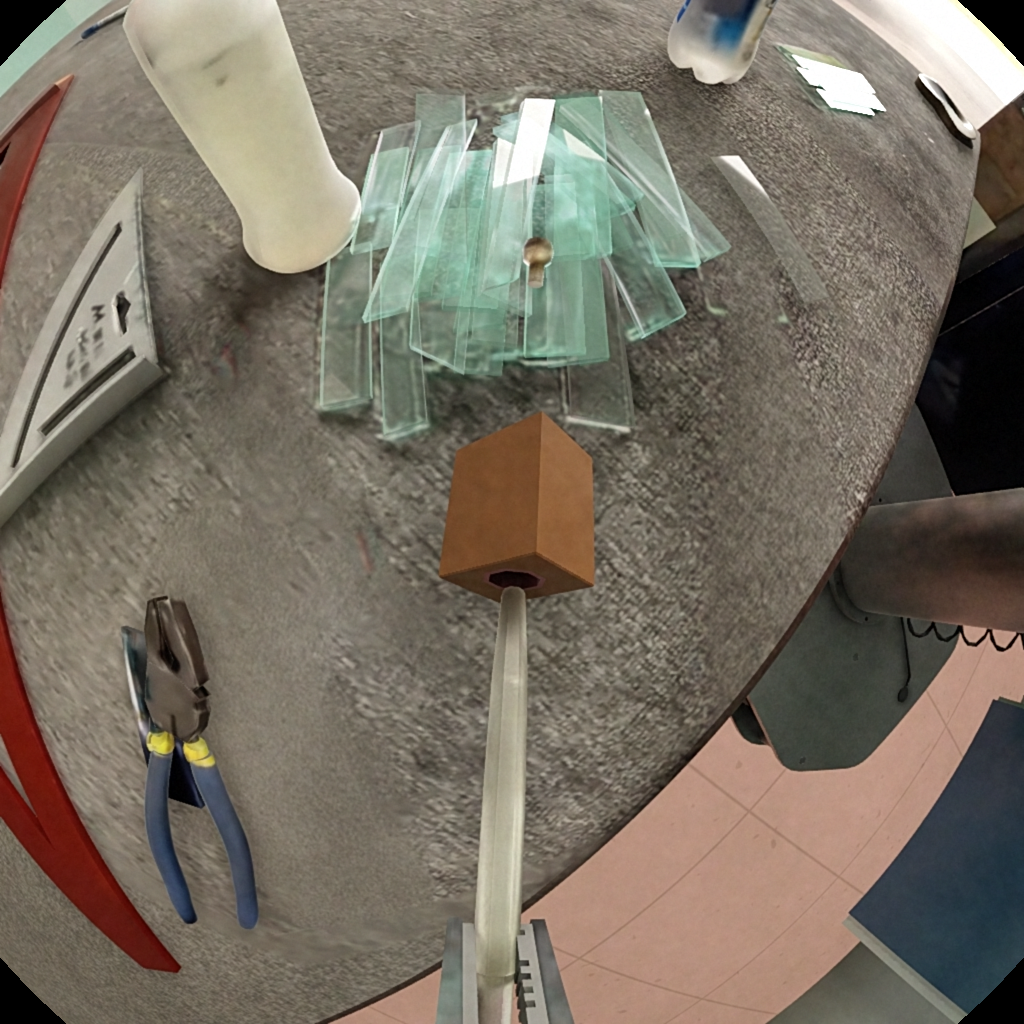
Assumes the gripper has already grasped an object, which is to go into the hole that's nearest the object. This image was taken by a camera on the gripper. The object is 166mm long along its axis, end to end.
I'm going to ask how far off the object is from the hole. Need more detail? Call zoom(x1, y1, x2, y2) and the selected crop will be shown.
zoom(440, 550, 600, 710)
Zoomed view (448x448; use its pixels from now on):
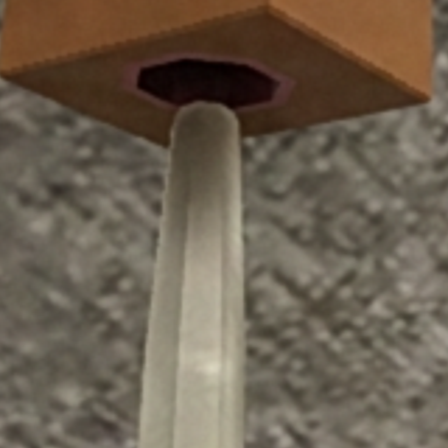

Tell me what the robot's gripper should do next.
Swing the object's rear end 10.3 deg farther from the camera, pivoting on its leading end. Move the object 4.9 mm closer to the camera. Then push it straight in.
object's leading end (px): x=205, y=114
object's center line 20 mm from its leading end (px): x=197, y=285
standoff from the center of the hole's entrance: 1.7 mm
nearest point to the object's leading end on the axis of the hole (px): x=206, y=100
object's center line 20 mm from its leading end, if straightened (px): x=193, y=295
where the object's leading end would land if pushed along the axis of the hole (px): x=206, y=100
